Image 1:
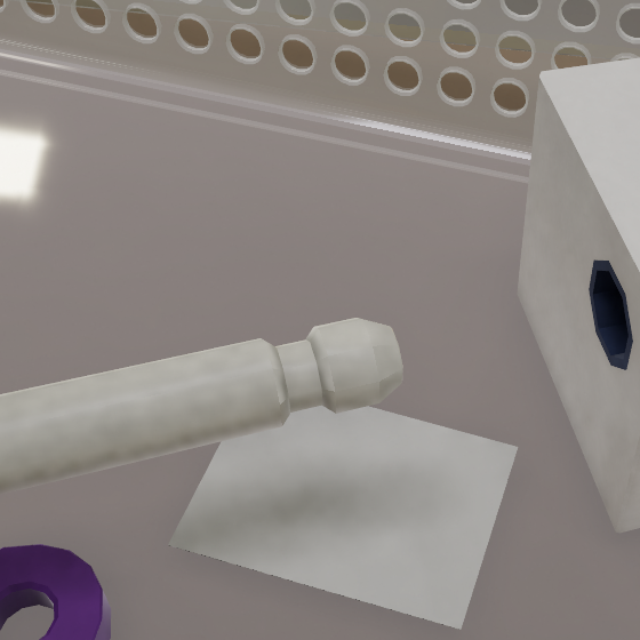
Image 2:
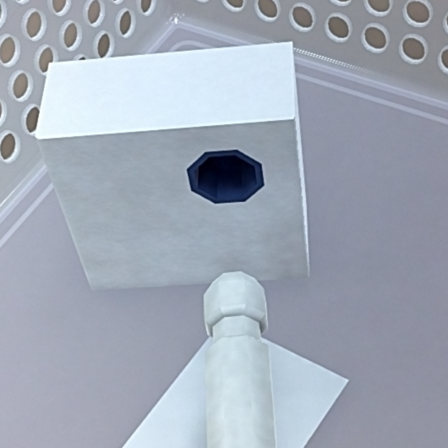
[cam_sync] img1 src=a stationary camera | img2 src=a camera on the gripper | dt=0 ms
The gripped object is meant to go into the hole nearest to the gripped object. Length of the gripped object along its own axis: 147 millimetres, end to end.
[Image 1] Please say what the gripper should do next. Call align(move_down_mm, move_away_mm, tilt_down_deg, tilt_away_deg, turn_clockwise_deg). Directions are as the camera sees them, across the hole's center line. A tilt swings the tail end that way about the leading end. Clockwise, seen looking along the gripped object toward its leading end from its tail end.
align(0.5, 5.6, -2, 3, 0)
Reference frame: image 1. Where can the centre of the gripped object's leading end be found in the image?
(395, 353)
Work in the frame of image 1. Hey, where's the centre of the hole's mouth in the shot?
(609, 314)
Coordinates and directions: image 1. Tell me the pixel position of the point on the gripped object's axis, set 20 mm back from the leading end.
(254, 385)
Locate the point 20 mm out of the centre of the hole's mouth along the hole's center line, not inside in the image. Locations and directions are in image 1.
(486, 339)
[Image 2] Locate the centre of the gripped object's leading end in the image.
(234, 284)
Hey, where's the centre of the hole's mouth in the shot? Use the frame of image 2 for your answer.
(225, 177)
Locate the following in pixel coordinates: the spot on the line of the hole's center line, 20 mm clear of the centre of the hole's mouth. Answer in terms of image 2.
(224, 244)
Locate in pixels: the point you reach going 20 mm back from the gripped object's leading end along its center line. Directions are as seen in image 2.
(238, 365)
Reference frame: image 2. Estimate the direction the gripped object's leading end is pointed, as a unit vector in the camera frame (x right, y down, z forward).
[-0.02, -0.77, 0.64]
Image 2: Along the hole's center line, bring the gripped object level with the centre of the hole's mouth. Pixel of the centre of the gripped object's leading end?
(236, 161)
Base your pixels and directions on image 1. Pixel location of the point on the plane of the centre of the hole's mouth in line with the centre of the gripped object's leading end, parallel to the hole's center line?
(620, 308)
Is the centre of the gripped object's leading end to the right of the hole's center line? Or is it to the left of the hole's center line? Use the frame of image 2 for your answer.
right
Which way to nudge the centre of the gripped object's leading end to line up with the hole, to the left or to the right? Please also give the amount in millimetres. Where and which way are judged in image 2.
left, 2 mm
